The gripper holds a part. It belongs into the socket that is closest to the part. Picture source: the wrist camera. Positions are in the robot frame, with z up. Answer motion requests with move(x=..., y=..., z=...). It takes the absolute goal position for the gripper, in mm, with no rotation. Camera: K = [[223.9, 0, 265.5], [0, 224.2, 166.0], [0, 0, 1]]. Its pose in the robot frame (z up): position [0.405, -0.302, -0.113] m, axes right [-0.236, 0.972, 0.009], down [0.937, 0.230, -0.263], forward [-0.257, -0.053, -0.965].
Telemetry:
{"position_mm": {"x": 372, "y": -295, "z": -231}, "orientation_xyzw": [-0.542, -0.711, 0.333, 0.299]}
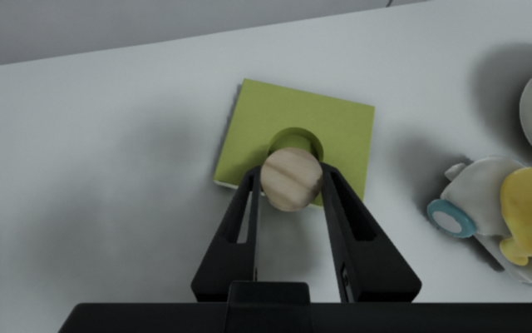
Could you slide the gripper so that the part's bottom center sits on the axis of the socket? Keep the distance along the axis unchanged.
move(x=349, y=-295, z=-231)
